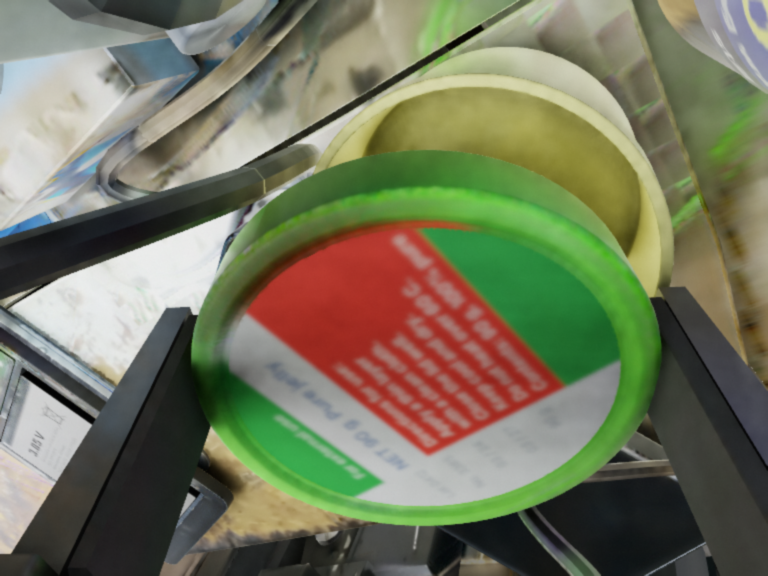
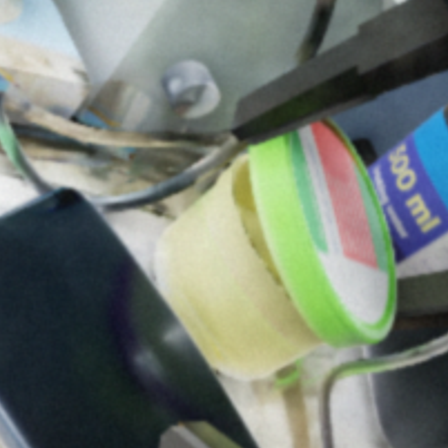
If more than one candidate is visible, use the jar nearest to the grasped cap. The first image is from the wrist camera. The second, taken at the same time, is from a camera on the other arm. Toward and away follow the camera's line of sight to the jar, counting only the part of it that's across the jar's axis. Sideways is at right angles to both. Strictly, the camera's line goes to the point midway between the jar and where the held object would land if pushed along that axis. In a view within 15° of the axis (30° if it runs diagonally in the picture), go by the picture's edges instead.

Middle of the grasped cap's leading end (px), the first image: x=419, y=348
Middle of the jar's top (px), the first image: x=468, y=268
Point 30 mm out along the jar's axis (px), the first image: x=432, y=371
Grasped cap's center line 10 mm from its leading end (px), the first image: x=421, y=391
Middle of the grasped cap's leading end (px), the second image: x=316, y=227
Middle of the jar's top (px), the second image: x=305, y=238
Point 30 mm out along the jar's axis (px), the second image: x=370, y=189
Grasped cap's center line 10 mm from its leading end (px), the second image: x=344, y=219
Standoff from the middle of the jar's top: 11.7 mm
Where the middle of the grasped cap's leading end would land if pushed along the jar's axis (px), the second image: x=291, y=246
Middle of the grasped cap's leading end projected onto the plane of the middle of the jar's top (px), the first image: x=434, y=313
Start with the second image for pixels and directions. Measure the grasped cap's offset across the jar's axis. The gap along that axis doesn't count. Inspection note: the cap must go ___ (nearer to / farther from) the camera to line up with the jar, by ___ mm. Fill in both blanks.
Farther from, 11.9 mm
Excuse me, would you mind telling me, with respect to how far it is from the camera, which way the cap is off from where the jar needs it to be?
Too near the camera
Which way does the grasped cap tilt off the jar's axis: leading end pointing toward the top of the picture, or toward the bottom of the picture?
Up
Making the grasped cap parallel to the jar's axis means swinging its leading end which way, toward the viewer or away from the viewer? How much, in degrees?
2° away
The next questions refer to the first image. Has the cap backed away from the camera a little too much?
Yes
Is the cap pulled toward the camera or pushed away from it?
pushed
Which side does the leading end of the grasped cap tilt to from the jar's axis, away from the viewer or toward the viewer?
Toward
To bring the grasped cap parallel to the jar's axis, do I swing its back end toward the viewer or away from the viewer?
Toward
